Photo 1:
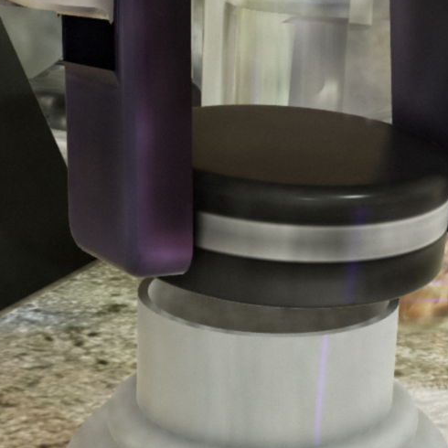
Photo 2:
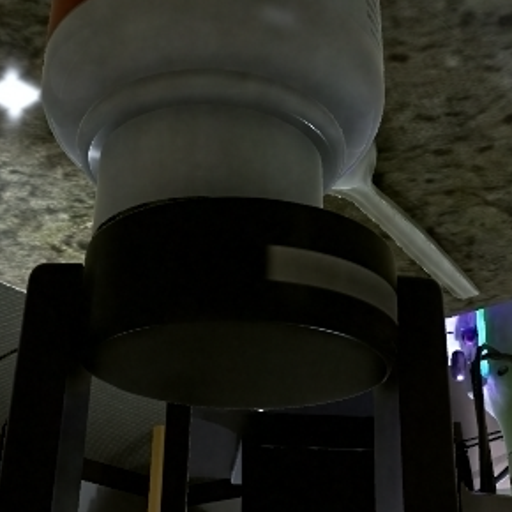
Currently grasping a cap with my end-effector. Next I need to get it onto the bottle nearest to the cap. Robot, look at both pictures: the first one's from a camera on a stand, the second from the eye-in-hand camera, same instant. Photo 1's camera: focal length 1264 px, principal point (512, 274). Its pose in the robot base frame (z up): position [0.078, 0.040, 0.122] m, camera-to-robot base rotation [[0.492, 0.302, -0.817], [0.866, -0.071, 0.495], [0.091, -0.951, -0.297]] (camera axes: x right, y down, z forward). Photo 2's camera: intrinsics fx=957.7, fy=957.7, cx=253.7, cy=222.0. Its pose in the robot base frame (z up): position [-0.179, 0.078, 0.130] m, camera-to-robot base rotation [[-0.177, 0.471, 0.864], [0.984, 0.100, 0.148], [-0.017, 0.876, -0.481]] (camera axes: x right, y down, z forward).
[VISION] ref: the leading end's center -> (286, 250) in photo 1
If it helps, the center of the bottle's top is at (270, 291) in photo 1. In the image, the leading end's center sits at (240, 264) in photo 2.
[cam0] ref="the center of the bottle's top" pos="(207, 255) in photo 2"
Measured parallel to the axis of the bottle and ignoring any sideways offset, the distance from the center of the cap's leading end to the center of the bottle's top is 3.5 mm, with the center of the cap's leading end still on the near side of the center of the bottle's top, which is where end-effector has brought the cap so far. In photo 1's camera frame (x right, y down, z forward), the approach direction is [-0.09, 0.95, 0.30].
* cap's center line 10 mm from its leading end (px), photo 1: (291, 175)
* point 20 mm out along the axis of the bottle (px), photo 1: (276, 131)
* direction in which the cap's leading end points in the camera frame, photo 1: [-0.12, 0.93, 0.34]
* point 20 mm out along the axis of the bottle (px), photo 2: (201, 397)
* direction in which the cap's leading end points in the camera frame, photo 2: [0.02, -0.90, 0.43]
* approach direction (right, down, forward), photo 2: [0.02, -0.88, 0.48]
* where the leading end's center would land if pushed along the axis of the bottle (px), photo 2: (241, 240)
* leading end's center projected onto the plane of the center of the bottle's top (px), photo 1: (285, 276)
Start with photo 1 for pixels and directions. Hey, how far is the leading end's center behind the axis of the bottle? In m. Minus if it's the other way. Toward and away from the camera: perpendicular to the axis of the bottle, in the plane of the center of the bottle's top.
0.0062
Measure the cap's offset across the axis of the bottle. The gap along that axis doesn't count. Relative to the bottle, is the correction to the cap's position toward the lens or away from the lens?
Toward the lens
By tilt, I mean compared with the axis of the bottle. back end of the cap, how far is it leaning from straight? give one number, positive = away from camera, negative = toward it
-3°
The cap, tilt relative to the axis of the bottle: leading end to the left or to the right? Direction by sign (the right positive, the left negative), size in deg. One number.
-1
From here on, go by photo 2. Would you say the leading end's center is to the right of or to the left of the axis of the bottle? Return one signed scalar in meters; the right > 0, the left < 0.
0.0045
